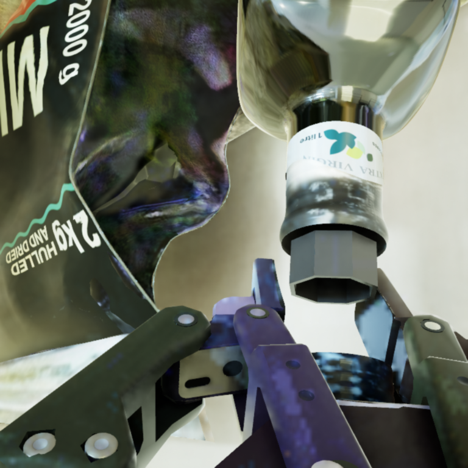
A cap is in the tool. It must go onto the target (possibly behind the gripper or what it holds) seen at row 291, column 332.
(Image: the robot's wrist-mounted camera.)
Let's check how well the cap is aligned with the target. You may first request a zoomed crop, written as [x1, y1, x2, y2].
[250, 260, 440, 450]
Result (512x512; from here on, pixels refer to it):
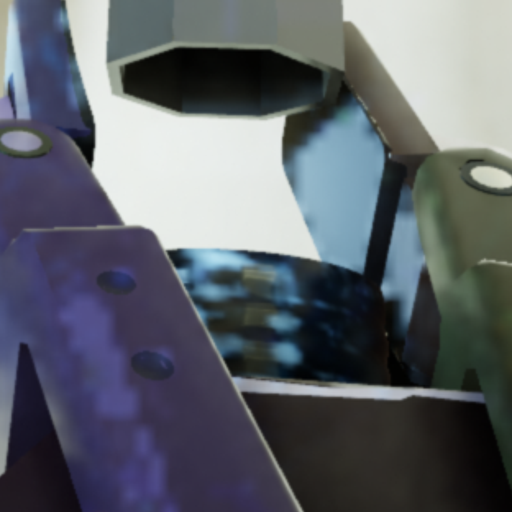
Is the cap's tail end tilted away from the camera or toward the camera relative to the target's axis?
Toward
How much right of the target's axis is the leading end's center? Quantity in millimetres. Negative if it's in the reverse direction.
0
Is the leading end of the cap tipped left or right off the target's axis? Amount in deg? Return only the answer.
Left, 1°
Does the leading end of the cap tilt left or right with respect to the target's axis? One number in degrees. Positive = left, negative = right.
1
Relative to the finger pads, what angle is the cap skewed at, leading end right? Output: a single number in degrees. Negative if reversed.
1
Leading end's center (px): [221, 291]
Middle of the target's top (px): [222, 83]
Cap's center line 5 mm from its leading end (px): [222, 340]
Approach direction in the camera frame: [0.10, -0.90, 0.42]
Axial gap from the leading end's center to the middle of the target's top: 22 mm
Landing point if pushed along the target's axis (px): [223, 86]
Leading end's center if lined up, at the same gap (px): [220, 289]
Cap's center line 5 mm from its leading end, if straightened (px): [221, 341]
